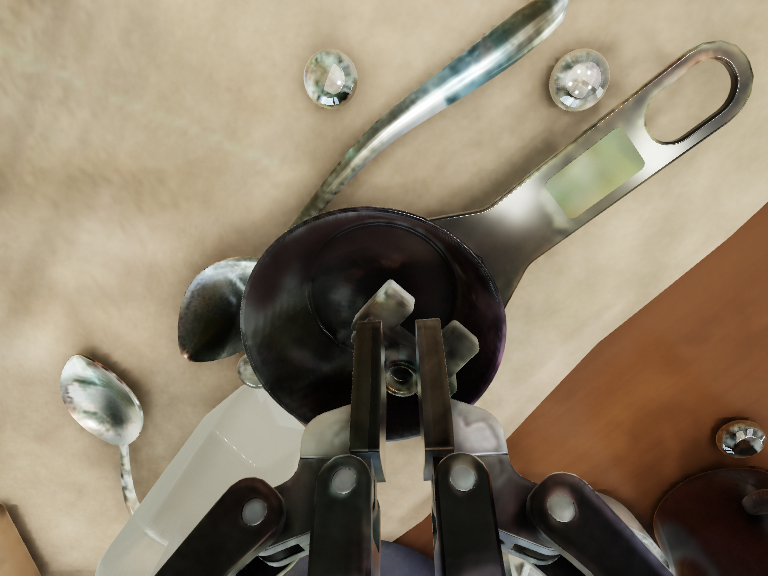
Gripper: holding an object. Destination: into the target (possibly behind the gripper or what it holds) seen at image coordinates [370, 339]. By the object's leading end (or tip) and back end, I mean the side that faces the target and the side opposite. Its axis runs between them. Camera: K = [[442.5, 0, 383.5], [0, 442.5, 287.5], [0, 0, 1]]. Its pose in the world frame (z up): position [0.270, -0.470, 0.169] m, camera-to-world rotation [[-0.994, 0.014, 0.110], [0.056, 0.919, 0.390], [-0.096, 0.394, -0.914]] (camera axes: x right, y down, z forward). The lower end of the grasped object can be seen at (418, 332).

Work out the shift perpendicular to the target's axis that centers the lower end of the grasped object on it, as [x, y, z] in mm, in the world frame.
[16.0, 3.0, 0.0]

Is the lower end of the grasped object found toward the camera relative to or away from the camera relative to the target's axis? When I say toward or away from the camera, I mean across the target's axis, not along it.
Toward

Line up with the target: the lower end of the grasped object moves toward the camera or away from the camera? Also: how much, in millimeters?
Away, 5.8 mm

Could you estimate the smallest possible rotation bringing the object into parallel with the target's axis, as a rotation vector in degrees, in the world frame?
[0, -1, 0]

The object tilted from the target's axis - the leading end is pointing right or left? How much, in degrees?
Right, 1 deg

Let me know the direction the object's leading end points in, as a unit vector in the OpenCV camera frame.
[0.11, -0.40, 0.91]

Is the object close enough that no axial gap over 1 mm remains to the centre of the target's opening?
Yes

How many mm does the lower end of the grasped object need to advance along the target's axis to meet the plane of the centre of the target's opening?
0.6 mm

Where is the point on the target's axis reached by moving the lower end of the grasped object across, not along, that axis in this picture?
(370, 340)

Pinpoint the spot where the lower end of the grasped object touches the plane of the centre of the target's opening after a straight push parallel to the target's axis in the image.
(418, 331)
